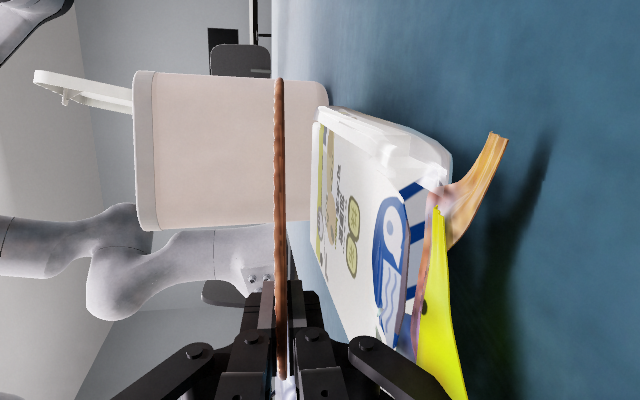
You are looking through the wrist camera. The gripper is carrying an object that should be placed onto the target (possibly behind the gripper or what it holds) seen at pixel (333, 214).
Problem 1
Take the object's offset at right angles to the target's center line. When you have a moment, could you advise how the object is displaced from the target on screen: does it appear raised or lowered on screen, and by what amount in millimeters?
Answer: Lowered, 5.5 mm
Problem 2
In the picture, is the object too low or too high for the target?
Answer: It's too low in the picture.
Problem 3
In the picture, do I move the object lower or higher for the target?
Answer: Move it higher in the picture.
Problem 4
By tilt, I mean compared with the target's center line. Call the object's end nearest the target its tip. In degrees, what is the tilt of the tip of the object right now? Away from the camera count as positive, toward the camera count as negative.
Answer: -5°
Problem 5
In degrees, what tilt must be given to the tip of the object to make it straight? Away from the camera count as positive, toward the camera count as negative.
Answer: +5°
